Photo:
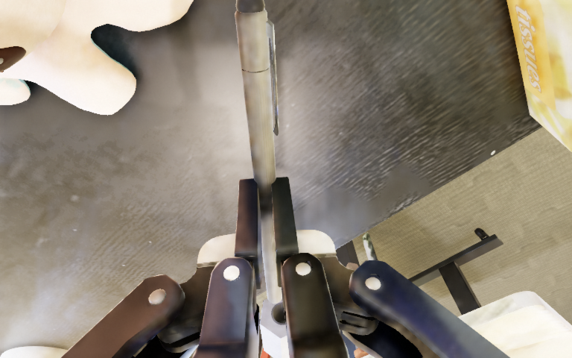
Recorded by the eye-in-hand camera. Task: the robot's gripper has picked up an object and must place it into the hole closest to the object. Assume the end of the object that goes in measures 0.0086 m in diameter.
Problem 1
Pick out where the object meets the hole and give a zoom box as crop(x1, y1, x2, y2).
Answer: crop(210, 248, 320, 358)
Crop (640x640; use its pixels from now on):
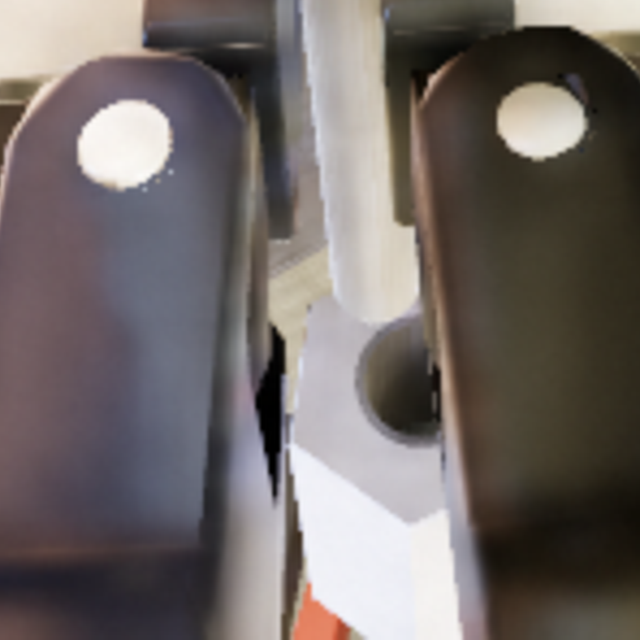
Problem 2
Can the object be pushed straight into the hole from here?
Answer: No. Move the object 4 mm right and 5 mm farther from the camera. Then slide it straight in.
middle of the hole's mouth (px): (422, 379)
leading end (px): (377, 286)
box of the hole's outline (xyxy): [364, 323, 480, 437]
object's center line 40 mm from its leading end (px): (356, 45)
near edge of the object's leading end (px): (379, 327)
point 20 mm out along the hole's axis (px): (418, 289)
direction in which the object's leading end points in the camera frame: [0.02, 0.75, 0.66]
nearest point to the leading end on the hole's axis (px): (415, 233)
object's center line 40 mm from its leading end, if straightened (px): (358, 46)
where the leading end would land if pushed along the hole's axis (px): (388, 429)
